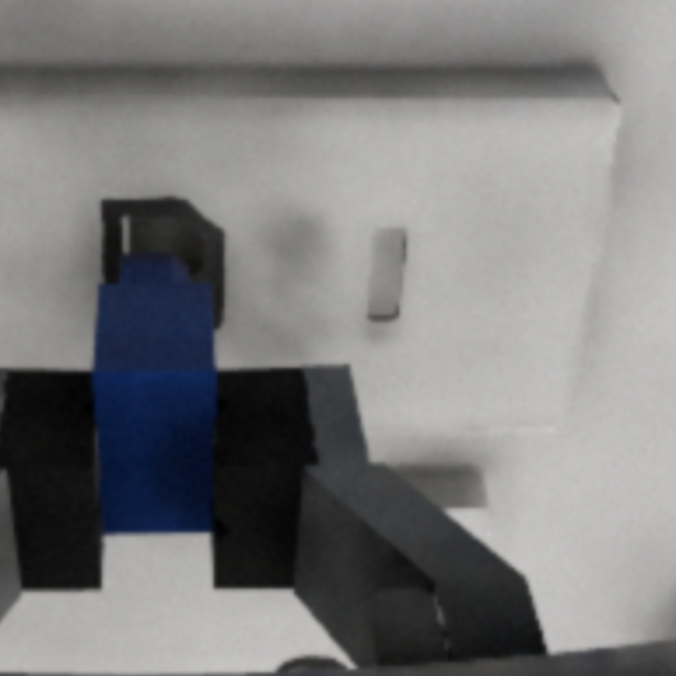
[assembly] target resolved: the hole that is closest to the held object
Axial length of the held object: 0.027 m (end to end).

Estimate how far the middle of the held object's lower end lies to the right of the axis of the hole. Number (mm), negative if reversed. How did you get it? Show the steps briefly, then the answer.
Leading end at [156, 314], hole at [163, 279]
Gap along the axis ≈ 7.2 mm
Pushed straight in, it lands at [159, 280]
Its miss has a component of 4.1 px to the left
Scale that way ≈ 8.11 px/mm
Offset = 4.1 / 8.11 = 0.5 mm
Answer: -0.5
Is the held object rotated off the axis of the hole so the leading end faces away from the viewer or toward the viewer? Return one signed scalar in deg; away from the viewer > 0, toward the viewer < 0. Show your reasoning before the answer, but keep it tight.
If it were straight, the held object would be seen about 36° from end-on
It's seen about 32° from end-on
Its tail end leans 36 - 32 = 4° toward the viewer, so its leading end points away from the viewer
Answer: 4
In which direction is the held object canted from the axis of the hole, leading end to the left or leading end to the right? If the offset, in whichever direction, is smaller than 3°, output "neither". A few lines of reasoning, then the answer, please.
Leading end at [156, 314]
20 mm back along its center line: [156, 415]
If it were straight, that would be at [149, 425]
The difference has a component of 6.9 px to the right
At about 9.52 px/mm, that's 6.9 / 9.52 = 0.7 mm
Its tail end leans asin(0.7 / 20) = 2° that way, so its leading end points to the left
Answer: neither
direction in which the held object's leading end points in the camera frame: [0.00, -0.37, 0.93]
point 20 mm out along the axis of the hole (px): [156, 381]
